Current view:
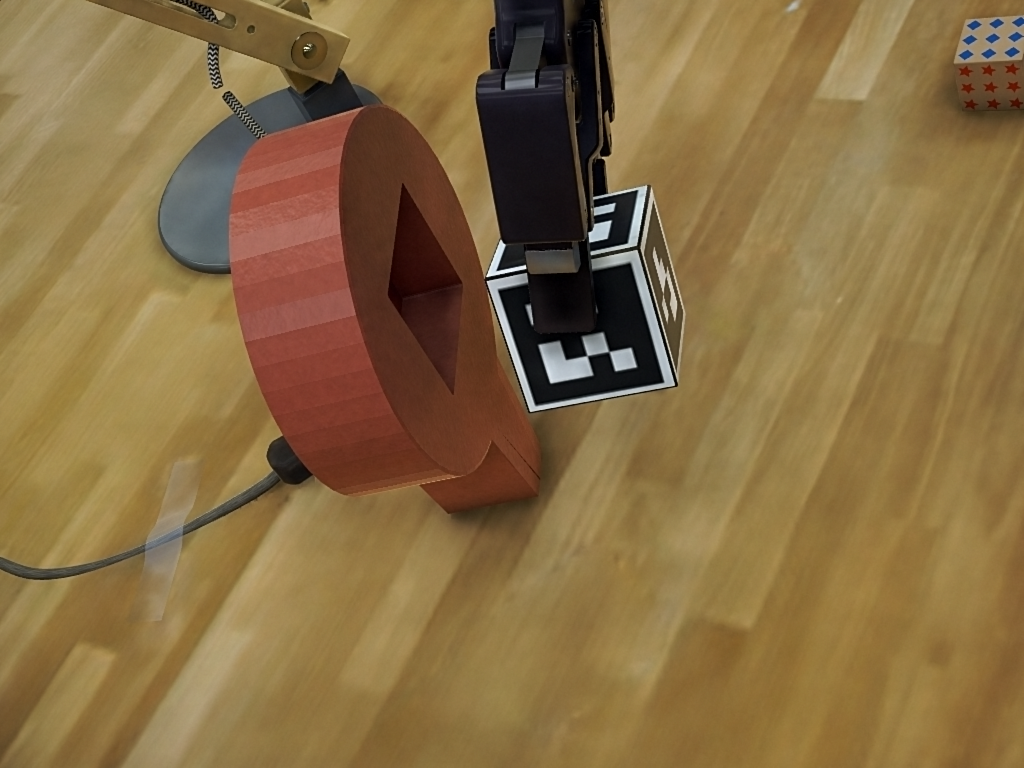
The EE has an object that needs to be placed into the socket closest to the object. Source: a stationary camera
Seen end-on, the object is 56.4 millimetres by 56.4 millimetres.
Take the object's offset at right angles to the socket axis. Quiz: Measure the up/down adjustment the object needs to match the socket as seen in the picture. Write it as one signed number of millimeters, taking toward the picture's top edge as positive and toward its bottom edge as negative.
+16.4 mm

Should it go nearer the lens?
Yes

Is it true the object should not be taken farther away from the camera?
Yes

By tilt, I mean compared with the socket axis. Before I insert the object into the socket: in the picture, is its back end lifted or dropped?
Dropped

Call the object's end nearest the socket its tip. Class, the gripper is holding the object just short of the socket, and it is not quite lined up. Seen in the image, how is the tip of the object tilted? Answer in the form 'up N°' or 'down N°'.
up 2°

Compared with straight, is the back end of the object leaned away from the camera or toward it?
Away from the camera

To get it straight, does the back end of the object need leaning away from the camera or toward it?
Toward the camera
